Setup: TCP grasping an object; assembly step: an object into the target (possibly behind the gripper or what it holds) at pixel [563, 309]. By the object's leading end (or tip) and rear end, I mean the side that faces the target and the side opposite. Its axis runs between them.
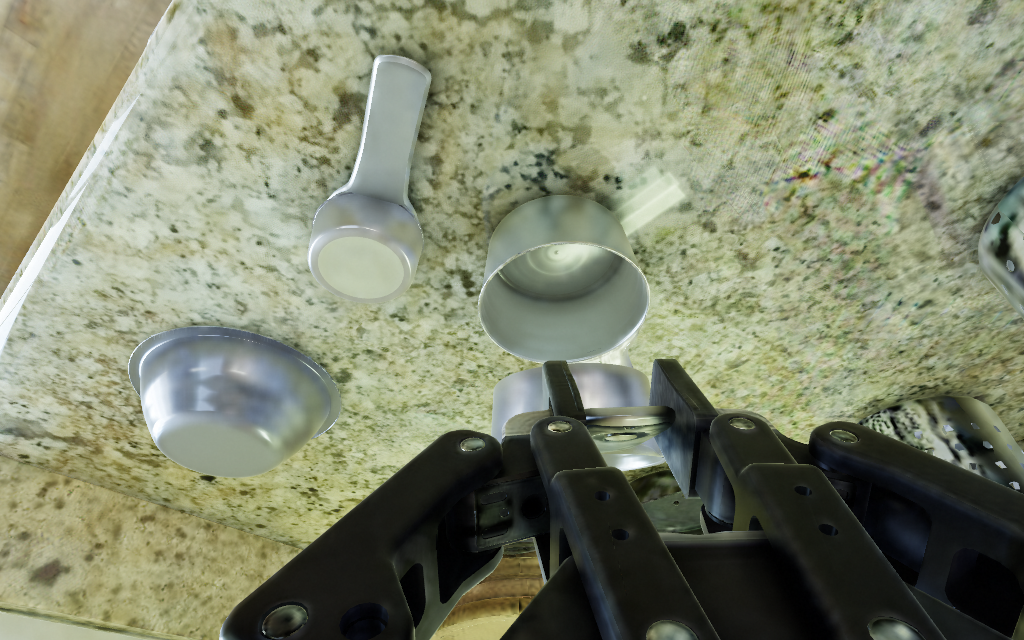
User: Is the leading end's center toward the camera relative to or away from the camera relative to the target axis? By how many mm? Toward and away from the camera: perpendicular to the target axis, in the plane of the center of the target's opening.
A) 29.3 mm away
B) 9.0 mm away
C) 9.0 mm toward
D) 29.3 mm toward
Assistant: C
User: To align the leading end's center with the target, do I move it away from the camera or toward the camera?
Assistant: away
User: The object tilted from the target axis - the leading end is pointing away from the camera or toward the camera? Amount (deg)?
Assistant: toward, 23 deg
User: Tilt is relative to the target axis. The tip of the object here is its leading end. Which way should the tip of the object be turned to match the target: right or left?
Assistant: Left
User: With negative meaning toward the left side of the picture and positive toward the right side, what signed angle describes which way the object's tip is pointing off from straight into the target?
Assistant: +2°
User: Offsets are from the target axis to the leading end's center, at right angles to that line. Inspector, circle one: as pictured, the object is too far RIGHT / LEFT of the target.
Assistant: Left
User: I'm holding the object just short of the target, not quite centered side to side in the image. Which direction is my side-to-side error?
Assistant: Leftward.
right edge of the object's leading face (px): [647, 377]
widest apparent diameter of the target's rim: 167 px
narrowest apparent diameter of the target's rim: 116 px
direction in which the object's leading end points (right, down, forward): [-0.04, -0.93, 0.35]
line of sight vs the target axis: 46 deg
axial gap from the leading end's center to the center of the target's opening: 53.0 mm
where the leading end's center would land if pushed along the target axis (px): [560, 297]
